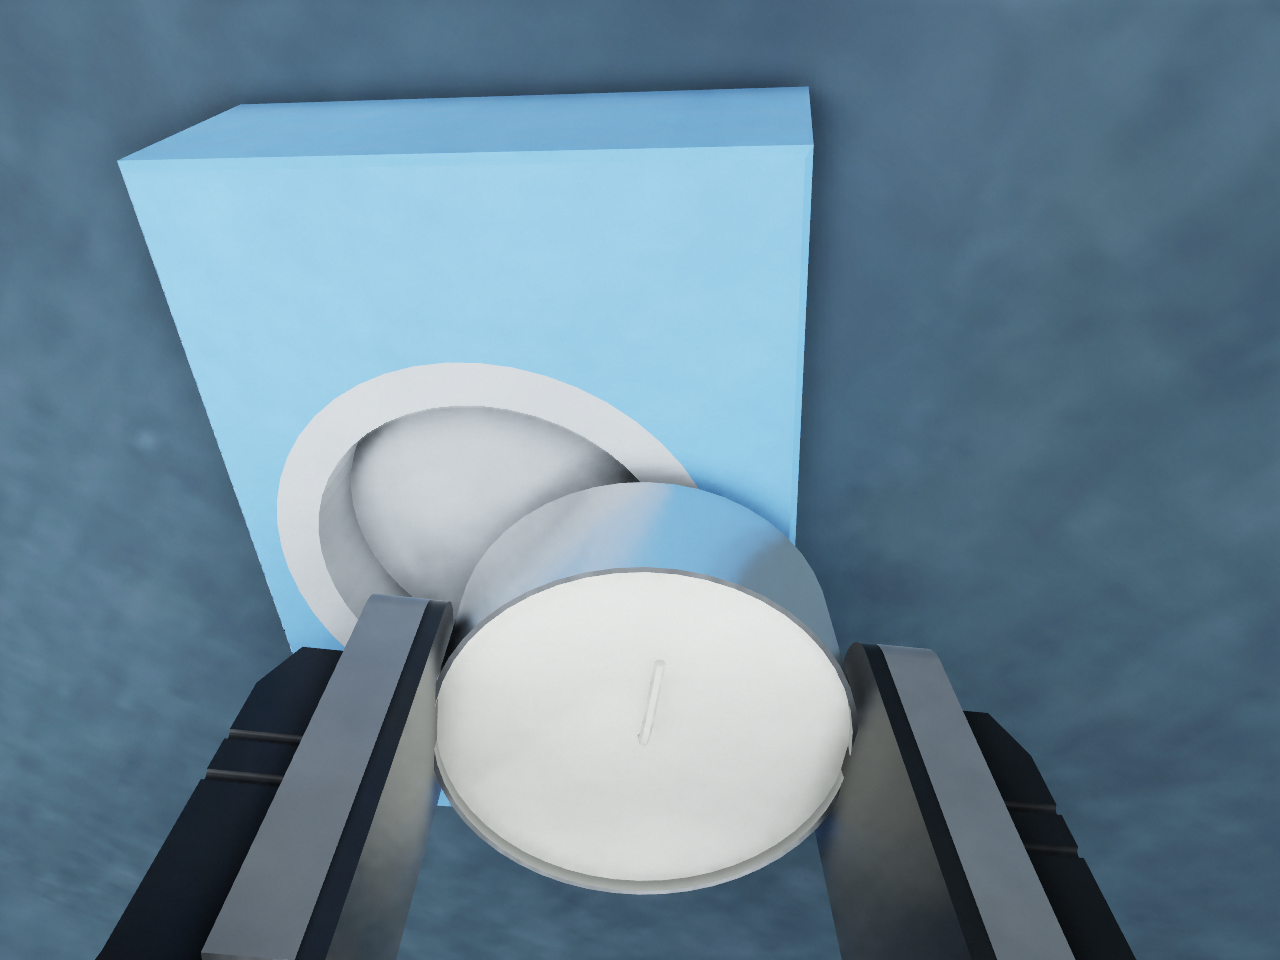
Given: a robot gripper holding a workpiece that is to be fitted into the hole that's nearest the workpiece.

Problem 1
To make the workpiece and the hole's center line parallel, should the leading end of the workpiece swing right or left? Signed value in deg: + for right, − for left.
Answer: +5
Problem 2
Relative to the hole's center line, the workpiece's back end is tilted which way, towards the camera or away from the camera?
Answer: Towards
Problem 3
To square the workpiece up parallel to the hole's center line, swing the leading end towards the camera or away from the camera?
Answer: Towards
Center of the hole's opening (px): [498, 567]
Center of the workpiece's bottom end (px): [643, 643]
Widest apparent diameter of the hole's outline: 374 px
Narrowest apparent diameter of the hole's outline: 278 px
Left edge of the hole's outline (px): [318, 516]
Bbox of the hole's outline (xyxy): [318, 406, 682, 697]
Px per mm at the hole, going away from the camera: 7.0
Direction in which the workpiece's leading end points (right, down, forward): [0.01, -0.46, 0.89]
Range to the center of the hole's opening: 10.2 cm
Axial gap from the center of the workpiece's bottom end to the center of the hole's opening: 0.0055 m
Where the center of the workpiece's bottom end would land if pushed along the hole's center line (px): [649, 608]
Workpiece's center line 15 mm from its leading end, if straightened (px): [621, 760]
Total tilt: 9 deg
